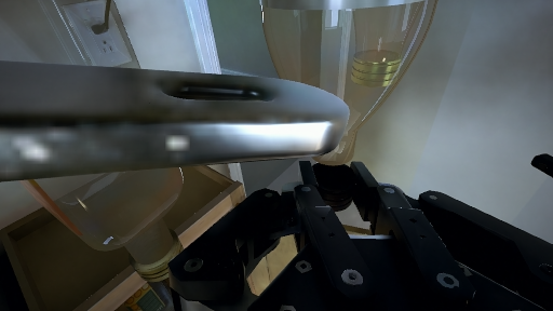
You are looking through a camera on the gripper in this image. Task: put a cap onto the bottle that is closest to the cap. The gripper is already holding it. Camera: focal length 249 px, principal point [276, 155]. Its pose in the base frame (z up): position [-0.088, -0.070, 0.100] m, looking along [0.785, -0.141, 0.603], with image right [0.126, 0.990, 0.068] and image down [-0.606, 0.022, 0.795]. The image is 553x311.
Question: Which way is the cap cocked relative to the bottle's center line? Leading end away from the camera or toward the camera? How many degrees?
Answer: 2.1 deg away
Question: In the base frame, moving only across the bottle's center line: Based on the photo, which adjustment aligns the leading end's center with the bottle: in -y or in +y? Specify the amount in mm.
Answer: 2 mm -y
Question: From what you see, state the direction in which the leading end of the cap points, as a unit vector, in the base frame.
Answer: [0.03, 0.06, -1.00]
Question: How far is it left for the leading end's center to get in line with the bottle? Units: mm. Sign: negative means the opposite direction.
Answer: +2
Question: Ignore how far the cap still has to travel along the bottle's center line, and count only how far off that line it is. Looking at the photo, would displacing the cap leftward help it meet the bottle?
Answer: Yes
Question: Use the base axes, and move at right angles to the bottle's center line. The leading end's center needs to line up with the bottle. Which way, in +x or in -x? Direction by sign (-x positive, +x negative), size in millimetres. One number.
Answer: 0
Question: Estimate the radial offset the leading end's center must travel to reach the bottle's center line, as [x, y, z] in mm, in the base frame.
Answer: [-0.1, -2.1, 0.0]
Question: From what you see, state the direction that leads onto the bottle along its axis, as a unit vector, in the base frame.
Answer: [0.00, 0.00, -1.00]
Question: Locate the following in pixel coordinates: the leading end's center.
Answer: [332, 174]
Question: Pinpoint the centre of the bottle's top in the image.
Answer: [331, 151]
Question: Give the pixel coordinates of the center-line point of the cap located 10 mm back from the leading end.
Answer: [330, 186]
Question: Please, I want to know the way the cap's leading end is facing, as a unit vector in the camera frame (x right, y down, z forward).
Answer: [0.00, -0.81, -0.59]
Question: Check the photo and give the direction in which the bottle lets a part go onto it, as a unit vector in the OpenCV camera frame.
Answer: [-0.07, -0.80, -0.60]
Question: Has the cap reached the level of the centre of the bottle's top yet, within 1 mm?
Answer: No
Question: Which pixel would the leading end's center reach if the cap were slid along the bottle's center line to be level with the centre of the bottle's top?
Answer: [334, 151]
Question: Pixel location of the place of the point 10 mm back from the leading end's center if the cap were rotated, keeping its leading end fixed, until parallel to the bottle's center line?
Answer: [331, 186]
